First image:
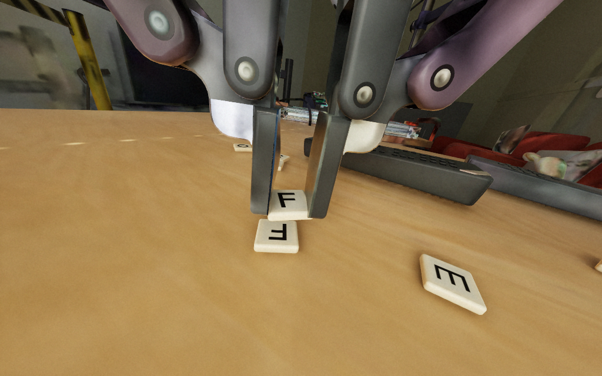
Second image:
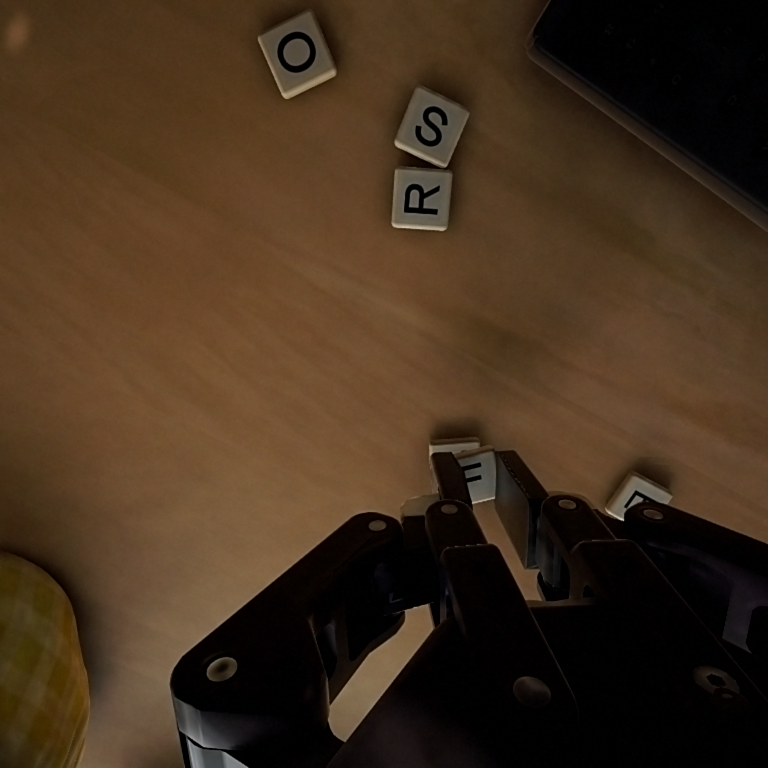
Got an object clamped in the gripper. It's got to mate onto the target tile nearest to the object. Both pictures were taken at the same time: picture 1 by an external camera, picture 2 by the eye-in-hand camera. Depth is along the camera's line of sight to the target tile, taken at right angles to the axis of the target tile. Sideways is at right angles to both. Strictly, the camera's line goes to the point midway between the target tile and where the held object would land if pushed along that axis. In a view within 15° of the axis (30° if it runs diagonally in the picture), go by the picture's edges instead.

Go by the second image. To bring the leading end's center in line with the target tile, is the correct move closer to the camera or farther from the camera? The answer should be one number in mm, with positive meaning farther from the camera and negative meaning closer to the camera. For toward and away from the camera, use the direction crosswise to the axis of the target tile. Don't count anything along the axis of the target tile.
0
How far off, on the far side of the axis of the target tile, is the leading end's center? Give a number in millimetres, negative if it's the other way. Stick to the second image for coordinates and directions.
0
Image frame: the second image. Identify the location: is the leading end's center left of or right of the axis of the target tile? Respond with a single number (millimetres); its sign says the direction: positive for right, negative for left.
4
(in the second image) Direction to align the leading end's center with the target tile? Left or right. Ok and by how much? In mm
Left, 4 mm
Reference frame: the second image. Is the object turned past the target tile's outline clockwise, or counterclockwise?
counterclockwise
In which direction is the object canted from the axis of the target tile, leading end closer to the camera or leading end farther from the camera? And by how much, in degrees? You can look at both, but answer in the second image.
Closer, 1.8 deg
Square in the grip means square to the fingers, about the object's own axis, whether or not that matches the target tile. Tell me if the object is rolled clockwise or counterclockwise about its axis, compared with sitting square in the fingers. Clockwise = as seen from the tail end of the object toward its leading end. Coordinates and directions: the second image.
Counterclockwise
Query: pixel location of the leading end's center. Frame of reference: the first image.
(287,207)
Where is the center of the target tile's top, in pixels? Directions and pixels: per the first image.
(277,231)
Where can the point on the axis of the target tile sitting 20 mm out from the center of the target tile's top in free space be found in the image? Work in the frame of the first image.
(281,192)
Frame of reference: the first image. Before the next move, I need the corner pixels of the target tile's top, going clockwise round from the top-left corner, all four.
(259,217), (296,219), (299,247), (253,245)
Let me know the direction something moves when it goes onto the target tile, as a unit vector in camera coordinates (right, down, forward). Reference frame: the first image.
[-0.14, 0.89, 0.44]
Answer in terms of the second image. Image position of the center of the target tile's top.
(455,465)
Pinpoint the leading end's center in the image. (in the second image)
(470,474)
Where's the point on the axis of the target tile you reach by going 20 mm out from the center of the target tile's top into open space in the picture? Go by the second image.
(465,489)
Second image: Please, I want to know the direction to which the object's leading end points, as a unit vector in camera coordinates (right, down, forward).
[-0.03, -0.27, 0.96]
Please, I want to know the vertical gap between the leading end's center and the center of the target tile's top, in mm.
12 mm
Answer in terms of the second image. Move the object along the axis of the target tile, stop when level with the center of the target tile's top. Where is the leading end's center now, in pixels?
(464,460)
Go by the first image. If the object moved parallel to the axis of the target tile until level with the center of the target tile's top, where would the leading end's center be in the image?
(284,229)
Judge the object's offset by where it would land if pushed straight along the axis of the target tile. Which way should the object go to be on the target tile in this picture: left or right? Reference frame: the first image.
left
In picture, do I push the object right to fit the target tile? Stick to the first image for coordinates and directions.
No
